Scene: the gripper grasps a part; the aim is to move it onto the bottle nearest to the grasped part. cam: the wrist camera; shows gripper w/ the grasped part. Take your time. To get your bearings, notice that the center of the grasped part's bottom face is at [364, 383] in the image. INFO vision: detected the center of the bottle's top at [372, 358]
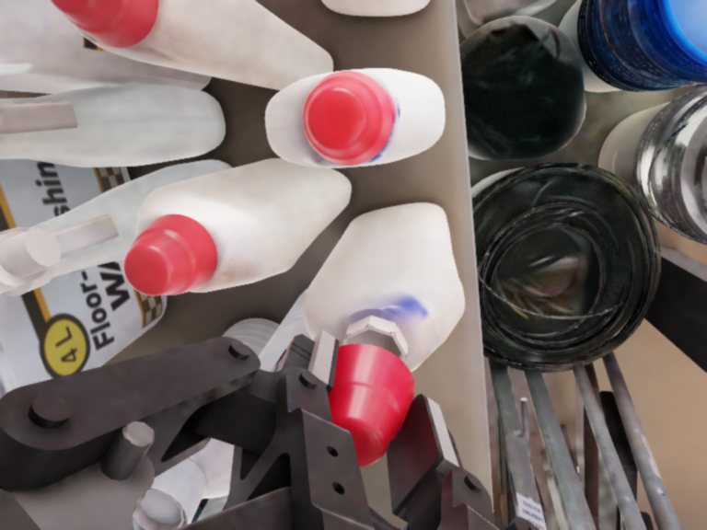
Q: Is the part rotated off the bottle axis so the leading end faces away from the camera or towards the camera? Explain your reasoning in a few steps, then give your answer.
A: If it were straight, the part would be seen about 31° from end-on
It's seen about 42° from end-on
Its tail end leans 42 - 31 = 11° away from the camera, so its leading end points towards the camera
Answer: Towards

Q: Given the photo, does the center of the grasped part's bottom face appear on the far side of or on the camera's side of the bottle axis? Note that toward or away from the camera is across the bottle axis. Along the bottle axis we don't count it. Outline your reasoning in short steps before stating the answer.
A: Leading end at [364, 383], bottle at [372, 358]
Gap along the axis ≈ 33.3 mm
Pushed straight on, it lands at [373, 341]
Its miss has a component of 16.5 px towards the camera
Scale that way ≈ 2.19 px/mm
Offset = 16.5 / 2.19 = 7.5 mm
Answer: Camera's side
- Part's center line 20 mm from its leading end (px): [355, 426]
